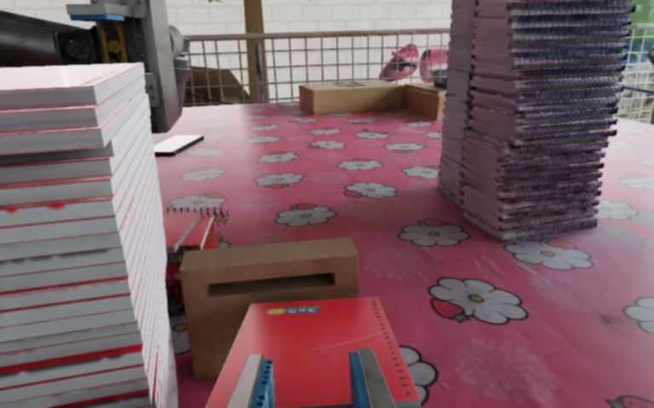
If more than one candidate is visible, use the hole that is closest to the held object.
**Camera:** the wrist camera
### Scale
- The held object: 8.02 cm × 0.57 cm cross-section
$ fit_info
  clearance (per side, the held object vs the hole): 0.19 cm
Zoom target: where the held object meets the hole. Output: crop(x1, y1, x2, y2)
crop(110, 38, 480, 408)
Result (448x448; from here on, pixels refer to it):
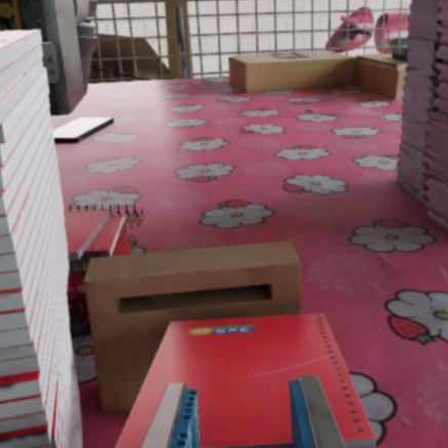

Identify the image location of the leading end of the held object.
[247, 322]

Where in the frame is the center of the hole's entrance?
[196, 298]

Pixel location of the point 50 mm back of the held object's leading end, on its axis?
[246, 358]

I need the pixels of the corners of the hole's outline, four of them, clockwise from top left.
[116, 298], [272, 283], [272, 298], [118, 313]

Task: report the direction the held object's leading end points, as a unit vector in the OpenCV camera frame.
[-0.02, -0.10, 0.99]

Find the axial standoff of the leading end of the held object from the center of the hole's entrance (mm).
19 mm

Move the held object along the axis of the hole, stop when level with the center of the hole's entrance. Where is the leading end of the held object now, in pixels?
[243, 305]

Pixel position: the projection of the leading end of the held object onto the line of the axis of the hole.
[197, 316]

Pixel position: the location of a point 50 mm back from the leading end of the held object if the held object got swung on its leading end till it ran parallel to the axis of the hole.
[261, 381]

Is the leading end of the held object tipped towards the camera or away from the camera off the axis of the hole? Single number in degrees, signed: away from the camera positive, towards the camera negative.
14.2

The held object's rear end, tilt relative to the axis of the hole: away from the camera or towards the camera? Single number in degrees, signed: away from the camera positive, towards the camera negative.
-14.2

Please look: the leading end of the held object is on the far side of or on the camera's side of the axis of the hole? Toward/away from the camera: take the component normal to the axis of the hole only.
far side

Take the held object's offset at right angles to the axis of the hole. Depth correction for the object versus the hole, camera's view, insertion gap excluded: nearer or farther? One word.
nearer

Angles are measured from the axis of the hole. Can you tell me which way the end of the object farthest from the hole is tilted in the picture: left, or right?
Left

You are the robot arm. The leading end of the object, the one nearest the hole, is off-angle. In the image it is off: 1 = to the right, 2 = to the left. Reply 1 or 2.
1
